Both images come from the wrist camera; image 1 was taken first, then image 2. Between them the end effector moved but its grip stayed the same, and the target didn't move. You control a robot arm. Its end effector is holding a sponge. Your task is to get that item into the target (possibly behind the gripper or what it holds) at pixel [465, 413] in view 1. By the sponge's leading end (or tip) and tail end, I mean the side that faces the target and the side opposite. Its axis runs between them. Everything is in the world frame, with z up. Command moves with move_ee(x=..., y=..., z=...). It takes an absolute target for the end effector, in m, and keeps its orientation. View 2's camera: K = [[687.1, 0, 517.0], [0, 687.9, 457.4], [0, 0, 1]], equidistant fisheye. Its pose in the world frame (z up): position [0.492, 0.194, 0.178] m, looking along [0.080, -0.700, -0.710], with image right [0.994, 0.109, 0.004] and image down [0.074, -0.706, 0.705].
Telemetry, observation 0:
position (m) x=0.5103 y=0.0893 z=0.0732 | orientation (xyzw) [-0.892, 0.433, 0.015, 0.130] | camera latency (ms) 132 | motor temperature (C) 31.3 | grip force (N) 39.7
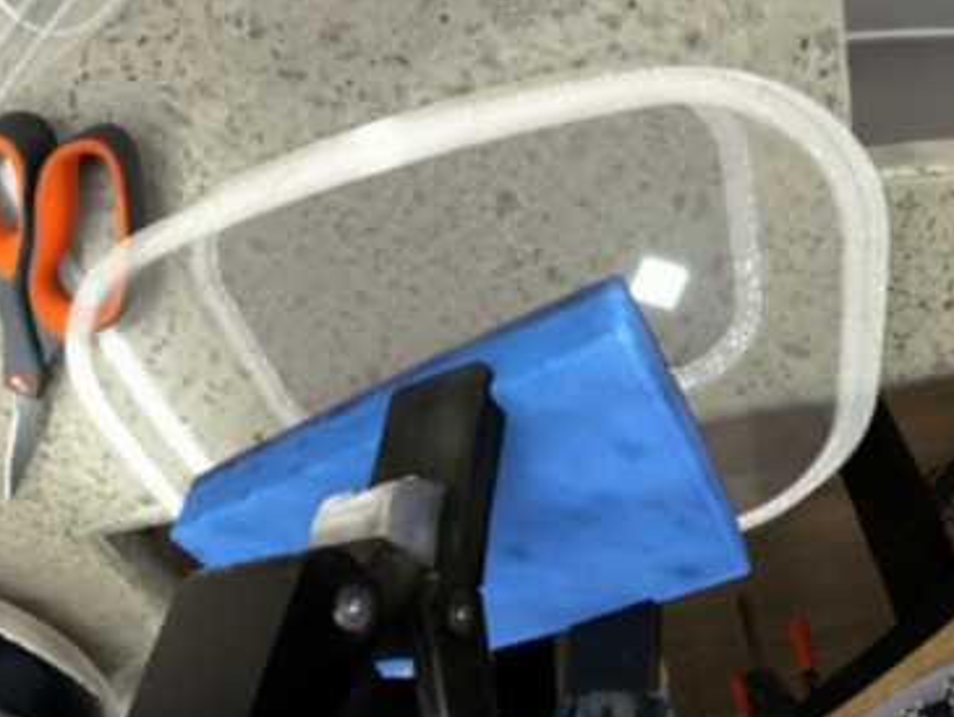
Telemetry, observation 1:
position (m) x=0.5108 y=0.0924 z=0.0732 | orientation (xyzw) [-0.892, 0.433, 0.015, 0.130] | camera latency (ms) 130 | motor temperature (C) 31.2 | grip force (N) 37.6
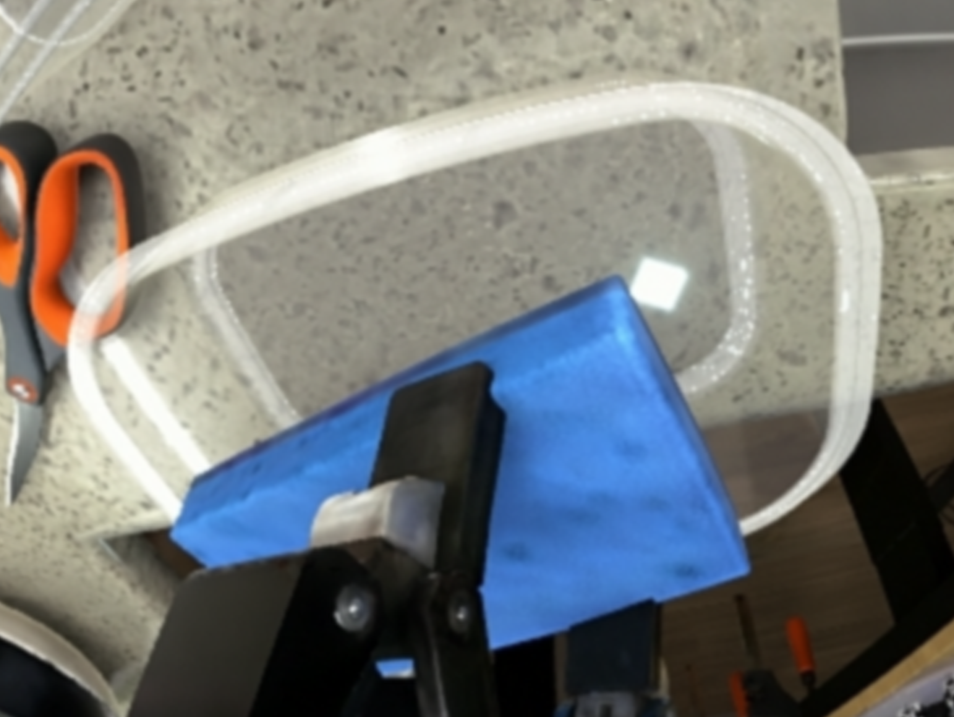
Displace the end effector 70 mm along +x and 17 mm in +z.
move_ee(x=0.5808, y=0.0924, z=0.0902)
